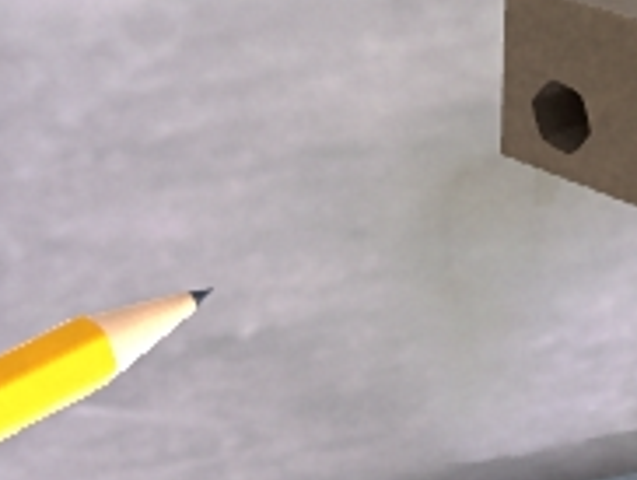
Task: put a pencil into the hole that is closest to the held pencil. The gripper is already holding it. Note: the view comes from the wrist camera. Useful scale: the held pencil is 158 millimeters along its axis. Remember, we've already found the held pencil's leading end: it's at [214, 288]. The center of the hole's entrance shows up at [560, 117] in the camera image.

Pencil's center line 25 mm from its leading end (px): [18, 387]
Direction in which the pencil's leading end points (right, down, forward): [0.73, -0.26, 0.63]
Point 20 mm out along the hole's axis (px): [441, 161]
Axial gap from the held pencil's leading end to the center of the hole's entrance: 51.4 mm
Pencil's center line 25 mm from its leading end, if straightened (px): [7, 369]
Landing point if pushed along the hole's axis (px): [548, 157]
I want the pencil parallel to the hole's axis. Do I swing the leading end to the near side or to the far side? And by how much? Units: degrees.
Near side, 2 degrees
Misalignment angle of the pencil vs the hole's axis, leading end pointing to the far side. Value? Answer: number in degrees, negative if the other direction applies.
+2
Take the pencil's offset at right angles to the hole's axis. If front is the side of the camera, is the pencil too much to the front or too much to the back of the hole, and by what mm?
Too much to the back, 4.3 mm.
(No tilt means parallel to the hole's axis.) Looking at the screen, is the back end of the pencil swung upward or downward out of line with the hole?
downward
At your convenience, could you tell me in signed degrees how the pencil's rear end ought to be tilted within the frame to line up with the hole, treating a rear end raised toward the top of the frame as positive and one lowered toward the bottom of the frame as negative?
+4°
